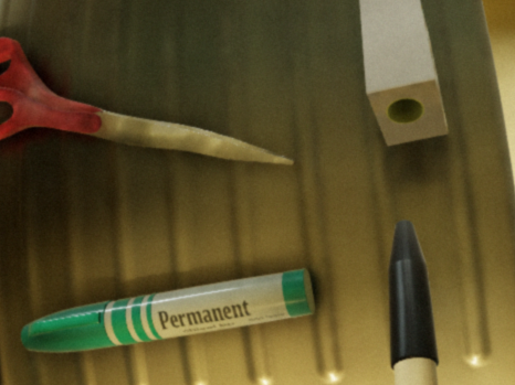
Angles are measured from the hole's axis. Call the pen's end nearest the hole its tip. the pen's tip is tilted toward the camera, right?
no
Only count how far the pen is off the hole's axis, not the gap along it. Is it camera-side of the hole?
Yes.
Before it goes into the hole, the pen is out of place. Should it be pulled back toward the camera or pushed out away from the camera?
Pushed out
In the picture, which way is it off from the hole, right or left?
left
